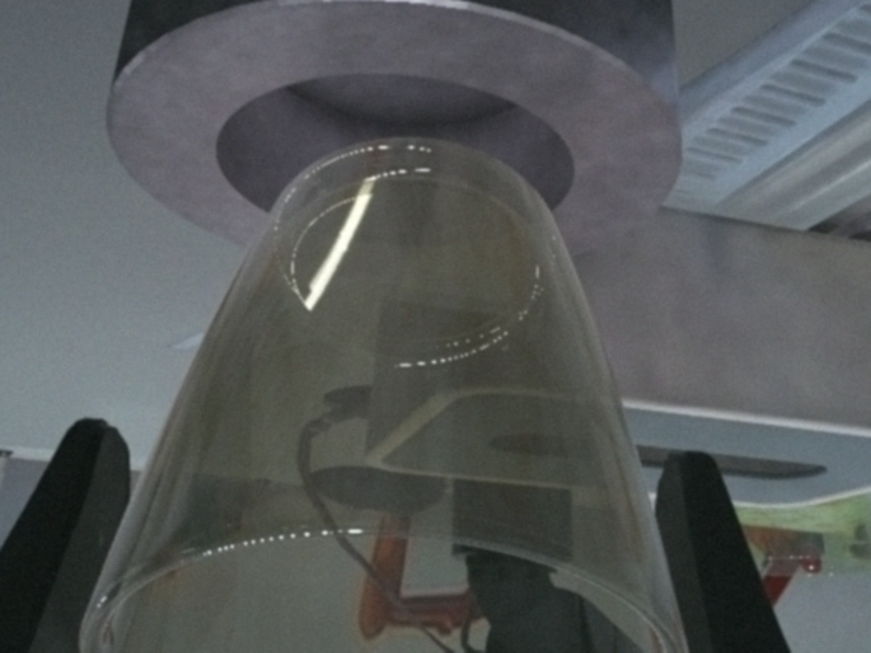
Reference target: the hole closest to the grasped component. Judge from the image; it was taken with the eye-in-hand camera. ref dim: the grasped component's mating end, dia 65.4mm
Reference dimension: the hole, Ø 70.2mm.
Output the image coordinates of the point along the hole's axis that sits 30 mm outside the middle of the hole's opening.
(385, 317)
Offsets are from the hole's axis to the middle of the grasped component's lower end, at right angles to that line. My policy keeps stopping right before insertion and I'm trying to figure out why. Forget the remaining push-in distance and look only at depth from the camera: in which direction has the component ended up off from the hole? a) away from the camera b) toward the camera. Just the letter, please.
b
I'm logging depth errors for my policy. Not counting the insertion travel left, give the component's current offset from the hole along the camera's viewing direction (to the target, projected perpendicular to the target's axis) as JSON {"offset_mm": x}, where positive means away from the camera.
{"offset_mm": -4.4}
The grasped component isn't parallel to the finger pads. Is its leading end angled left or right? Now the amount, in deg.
0 degrees
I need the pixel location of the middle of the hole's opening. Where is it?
(395, 174)
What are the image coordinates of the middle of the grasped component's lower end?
(412, 252)
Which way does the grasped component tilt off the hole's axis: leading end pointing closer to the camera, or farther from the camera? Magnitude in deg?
24 degrees farther
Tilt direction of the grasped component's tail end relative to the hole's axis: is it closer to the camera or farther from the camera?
Closer
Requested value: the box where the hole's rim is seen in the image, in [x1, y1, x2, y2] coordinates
[216, 74, 573, 246]
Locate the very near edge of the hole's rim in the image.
(400, 74)
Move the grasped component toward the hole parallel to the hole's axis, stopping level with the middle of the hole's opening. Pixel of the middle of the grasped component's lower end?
(418, 165)
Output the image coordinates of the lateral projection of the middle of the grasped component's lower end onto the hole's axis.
(389, 260)
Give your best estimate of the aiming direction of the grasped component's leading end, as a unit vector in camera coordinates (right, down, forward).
[0.02, -0.65, 0.76]
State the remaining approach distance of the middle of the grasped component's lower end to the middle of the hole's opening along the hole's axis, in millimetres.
18.6 mm
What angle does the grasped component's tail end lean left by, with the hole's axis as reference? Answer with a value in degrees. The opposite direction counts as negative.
1
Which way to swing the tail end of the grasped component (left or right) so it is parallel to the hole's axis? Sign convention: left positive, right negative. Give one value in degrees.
-1
